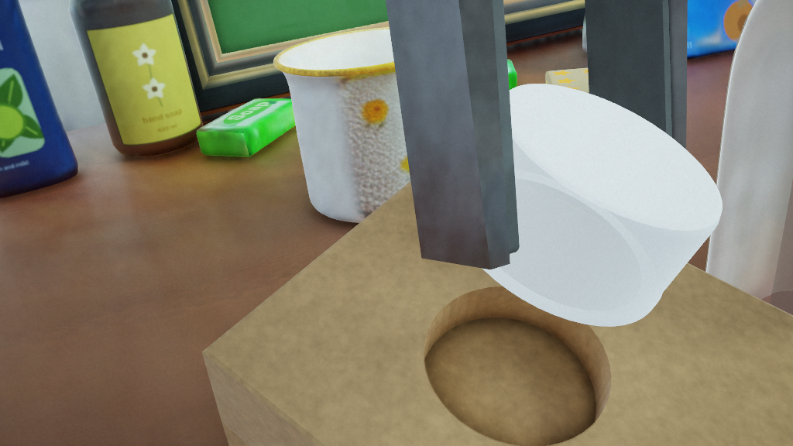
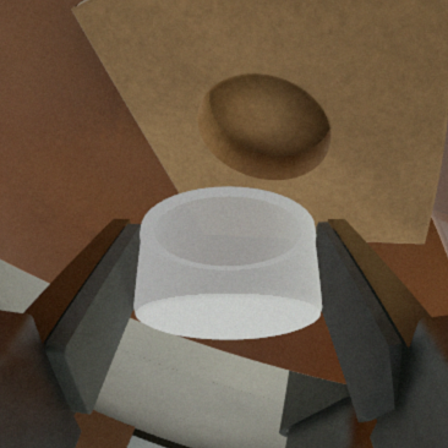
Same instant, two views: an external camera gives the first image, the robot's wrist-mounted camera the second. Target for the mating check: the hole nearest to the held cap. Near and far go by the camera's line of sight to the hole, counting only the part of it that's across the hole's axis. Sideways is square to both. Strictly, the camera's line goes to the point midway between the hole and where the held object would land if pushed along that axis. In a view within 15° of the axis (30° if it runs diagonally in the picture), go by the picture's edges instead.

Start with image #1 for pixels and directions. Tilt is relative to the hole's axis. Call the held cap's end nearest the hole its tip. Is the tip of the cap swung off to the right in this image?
No.
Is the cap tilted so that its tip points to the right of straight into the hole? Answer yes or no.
no
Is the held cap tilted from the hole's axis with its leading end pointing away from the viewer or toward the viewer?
Toward
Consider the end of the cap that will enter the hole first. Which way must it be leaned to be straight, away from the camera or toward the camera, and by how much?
Away from the camera, 11°
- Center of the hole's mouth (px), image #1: (516, 358)
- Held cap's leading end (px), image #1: (554, 238)
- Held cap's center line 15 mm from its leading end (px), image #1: (595, 172)
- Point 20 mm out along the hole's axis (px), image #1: (534, 301)
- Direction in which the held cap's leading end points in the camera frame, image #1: [-0.31, 0.74, 0.60]
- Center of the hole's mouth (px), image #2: (262, 133)
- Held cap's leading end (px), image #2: (227, 237)
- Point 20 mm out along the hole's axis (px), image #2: (246, 181)
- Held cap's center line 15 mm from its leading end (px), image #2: (227, 299)
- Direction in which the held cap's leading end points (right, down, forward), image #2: [0.01, -0.86, 0.50]
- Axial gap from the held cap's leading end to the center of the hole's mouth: 38 mm
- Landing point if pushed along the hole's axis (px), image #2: (261, 133)
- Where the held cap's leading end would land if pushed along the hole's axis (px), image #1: (516, 358)
